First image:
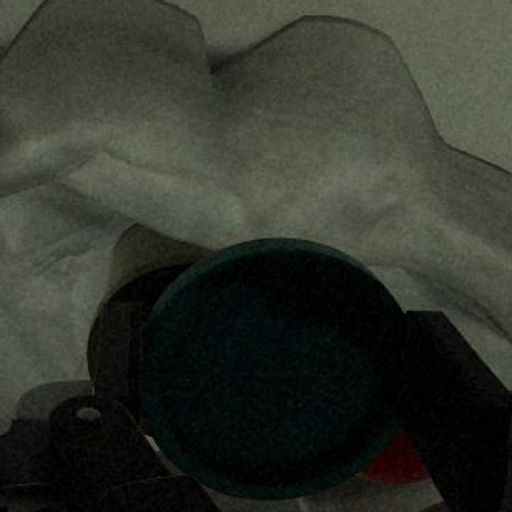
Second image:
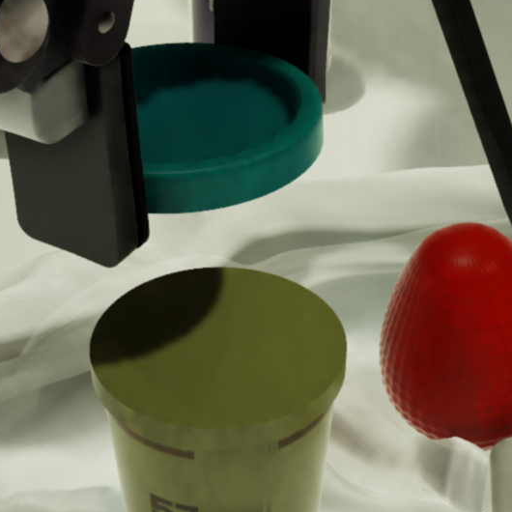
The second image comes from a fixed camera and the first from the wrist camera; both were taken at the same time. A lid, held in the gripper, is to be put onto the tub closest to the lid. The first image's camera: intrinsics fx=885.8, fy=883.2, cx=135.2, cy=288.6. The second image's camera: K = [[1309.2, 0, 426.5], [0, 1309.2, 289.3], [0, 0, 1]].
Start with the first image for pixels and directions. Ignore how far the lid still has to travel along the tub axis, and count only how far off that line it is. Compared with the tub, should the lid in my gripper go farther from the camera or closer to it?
It should go farther from the camera.
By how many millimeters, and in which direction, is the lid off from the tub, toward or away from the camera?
12 mm toward the camera
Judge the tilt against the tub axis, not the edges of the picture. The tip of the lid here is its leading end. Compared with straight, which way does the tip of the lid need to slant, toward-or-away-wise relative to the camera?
Toward the camera
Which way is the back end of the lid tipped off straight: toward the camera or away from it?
The back end is tipped toward the camera.
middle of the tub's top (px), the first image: (188, 357)
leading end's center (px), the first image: (271, 365)
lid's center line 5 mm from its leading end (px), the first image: (275, 377)
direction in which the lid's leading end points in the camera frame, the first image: [-0.01, -0.35, 0.94]
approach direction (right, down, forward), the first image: [-0.02, -0.42, 0.91]
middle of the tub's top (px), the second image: (220, 341)
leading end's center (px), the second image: (181, 140)
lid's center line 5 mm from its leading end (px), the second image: (179, 115)
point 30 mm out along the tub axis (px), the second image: (216, 202)
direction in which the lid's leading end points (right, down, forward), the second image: [-0.01, 0.82, 0.58]
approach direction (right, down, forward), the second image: [-0.08, 0.80, 0.60]
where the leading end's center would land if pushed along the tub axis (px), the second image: (187, 279)
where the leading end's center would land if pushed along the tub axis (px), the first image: (249, 295)
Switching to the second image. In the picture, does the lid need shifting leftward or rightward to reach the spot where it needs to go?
It needs shifting rightward.
